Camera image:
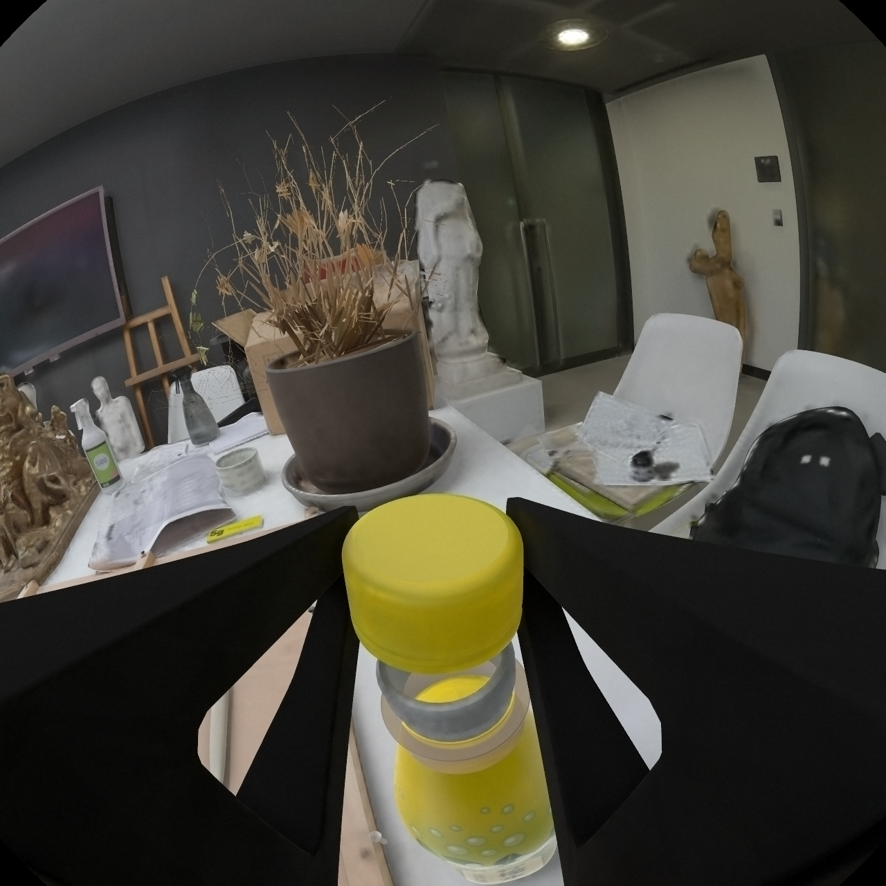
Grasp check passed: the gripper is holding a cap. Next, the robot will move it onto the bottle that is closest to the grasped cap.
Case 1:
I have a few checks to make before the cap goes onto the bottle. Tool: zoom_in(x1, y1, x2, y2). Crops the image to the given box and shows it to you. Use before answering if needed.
zoom_in(290, 510, 600, 820)
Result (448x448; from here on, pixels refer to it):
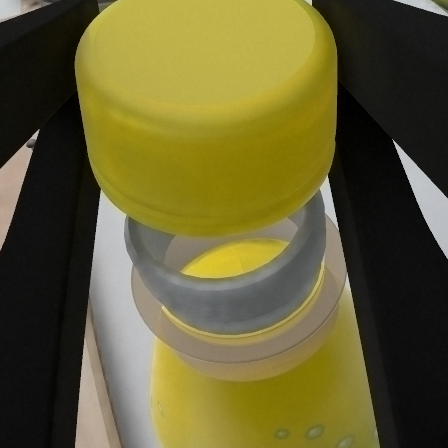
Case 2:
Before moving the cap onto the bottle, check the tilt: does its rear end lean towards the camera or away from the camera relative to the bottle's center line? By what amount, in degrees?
away, 1 degree
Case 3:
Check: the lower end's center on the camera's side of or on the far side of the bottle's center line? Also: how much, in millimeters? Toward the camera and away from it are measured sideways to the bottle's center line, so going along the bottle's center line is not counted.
far side, 5 mm
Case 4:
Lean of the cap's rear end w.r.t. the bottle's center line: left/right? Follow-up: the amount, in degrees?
right, 7 degrees
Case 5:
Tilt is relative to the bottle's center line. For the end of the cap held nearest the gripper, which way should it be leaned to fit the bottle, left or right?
left
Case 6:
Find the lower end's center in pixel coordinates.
(212, 145)
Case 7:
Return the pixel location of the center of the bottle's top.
(220, 208)
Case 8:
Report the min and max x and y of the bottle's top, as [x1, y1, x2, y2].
[125, 138, 318, 291]
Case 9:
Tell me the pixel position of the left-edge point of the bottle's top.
(124, 229)
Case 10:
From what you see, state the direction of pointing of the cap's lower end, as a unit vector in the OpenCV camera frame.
[0.04, 0.93, 0.37]
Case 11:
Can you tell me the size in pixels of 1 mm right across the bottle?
7.7
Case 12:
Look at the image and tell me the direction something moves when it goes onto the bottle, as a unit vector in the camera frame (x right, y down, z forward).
[0.16, 0.90, 0.41]
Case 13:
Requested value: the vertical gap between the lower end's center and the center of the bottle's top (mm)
7 mm
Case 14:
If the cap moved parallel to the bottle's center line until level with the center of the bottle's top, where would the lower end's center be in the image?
(220, 179)
